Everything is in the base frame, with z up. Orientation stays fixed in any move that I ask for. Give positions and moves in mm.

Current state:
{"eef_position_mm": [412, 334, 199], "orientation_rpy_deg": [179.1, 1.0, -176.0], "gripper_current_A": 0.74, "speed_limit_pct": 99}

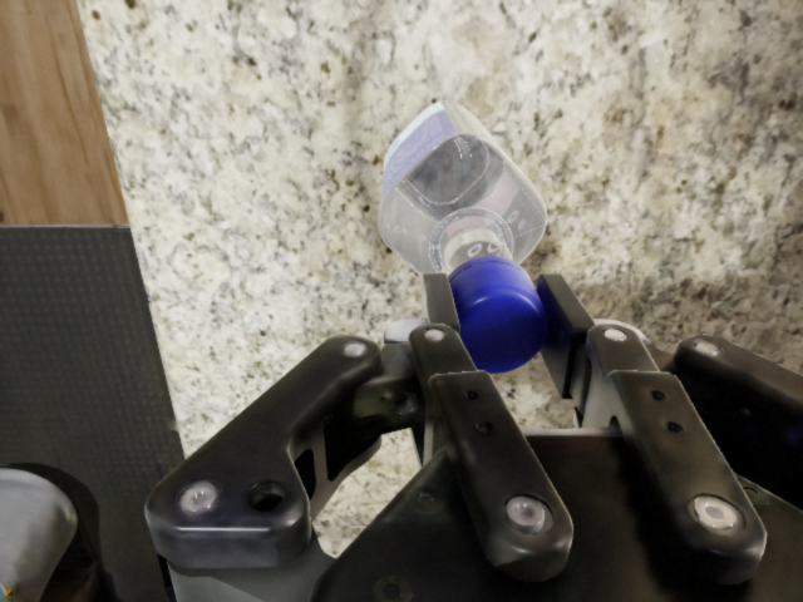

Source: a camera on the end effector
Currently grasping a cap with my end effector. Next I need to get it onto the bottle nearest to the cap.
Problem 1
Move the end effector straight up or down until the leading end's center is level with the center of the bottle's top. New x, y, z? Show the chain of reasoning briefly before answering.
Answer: Now at [412, 334, 199]
Move by [0, 0, -19]
x: 412 + 0 = 412
y: 334 + 0 = 334
z: 199 - 19 = 180
Answer: [412, 334, 180]
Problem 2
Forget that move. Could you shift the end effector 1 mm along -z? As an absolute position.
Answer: [412, 334, 198]
